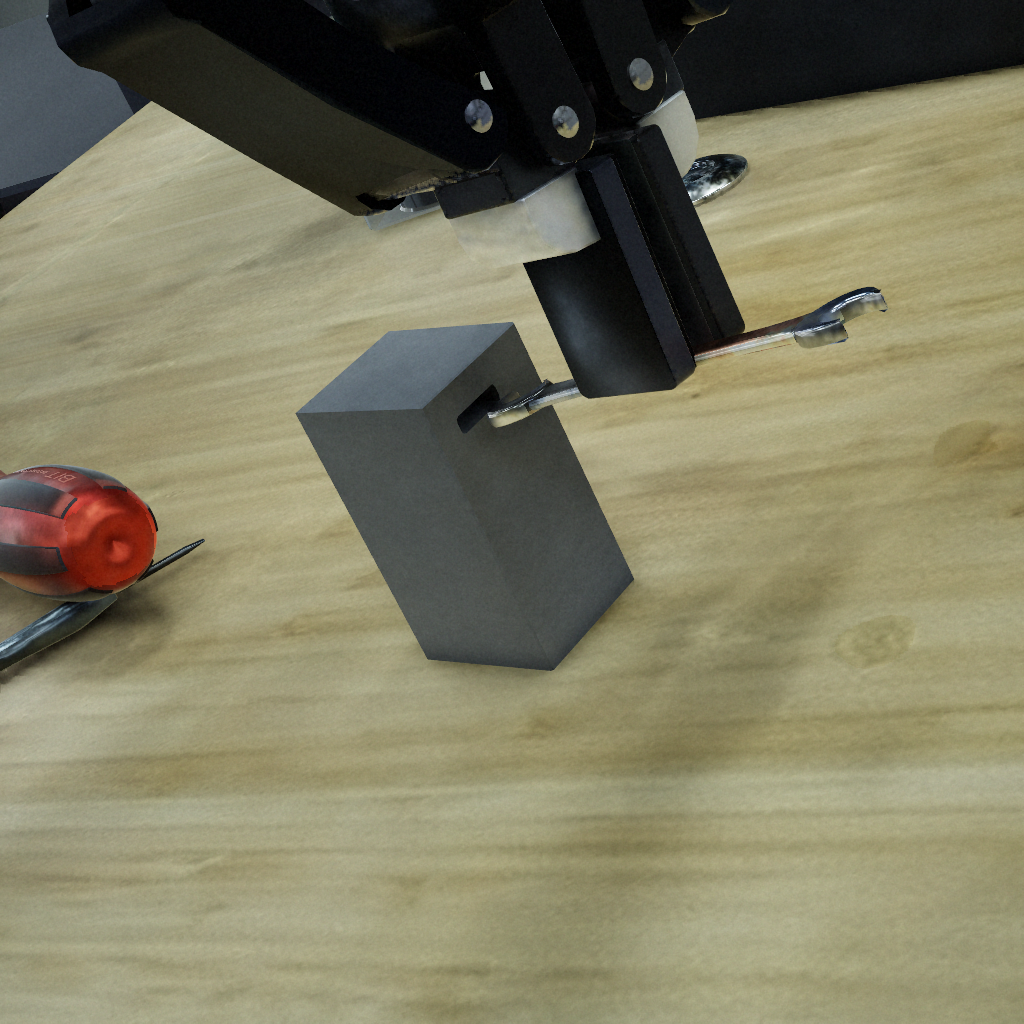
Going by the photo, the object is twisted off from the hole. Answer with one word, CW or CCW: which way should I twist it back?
CCW
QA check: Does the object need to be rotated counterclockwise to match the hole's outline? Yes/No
Yes
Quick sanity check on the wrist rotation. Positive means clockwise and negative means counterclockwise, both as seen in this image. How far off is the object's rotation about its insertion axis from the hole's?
3°
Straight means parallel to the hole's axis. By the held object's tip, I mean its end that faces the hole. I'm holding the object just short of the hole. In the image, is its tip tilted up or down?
Down
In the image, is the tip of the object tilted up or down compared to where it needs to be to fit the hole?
down
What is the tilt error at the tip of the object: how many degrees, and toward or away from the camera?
8° away from the camera
